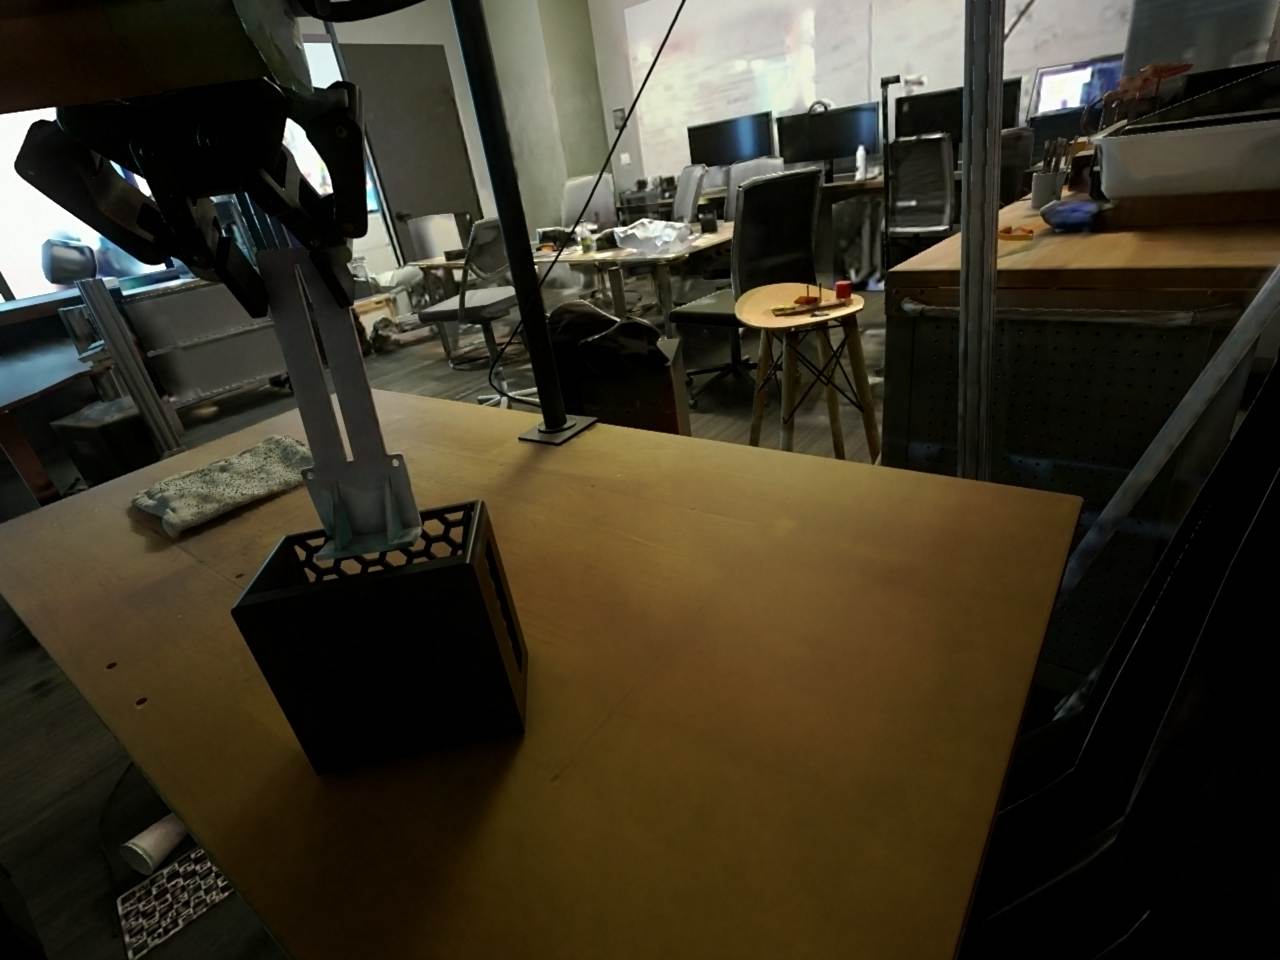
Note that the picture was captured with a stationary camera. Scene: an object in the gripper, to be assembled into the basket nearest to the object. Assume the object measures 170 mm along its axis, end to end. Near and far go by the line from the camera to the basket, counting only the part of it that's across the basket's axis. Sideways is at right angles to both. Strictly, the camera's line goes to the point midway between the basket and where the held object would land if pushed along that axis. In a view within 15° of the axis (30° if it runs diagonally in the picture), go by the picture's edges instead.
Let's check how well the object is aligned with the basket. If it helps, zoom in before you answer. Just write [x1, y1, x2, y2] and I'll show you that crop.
[140, 130, 720, 710]
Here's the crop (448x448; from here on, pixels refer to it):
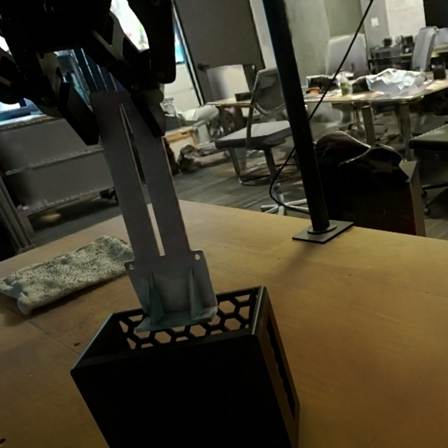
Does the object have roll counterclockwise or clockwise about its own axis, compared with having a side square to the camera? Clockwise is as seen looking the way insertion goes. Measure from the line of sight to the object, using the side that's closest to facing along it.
clockwise
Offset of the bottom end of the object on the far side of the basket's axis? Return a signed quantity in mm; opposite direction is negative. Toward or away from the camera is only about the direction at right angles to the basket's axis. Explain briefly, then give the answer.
Bottom at (179, 320), basket at (177, 320)
Gap along the axis ≈ 4.4 mm
Pushed straight in, it lands at (181, 325)
Its miss has a component of 6.0 px to the near side
Scale that way ≈ 0.56 px/mm
Offset = 6.0 / 0.56 = 10.7 mm
So: -10.7
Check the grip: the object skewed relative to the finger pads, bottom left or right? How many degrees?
left, 1°
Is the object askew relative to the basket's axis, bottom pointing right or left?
left
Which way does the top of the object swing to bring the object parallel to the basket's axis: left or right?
left
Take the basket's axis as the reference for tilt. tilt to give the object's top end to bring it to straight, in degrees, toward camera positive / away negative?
+8°
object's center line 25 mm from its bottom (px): (171, 290)
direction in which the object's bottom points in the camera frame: [0.12, 0.95, 0.29]
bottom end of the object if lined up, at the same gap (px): (175, 316)
